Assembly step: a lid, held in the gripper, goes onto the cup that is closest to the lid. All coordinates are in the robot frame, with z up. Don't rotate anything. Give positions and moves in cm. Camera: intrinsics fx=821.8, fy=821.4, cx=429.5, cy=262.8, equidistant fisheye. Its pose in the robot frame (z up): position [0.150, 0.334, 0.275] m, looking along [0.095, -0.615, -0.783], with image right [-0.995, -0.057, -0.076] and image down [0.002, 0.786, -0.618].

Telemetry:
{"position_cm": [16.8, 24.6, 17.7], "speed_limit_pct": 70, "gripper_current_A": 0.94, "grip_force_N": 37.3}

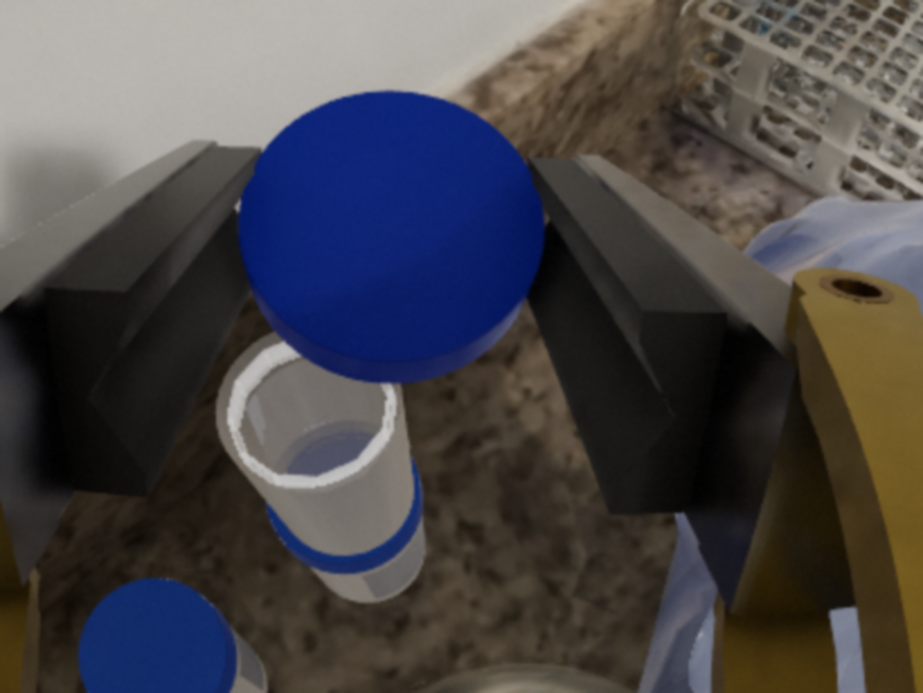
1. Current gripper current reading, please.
0.94 A
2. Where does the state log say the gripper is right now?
[16.8, 24.6, 17.7]
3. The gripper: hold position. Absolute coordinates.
[16.8, 24.6, 17.7]
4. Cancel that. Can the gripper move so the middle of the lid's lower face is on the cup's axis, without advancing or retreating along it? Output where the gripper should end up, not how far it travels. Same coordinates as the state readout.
[19.5, 24.0, 17.7]
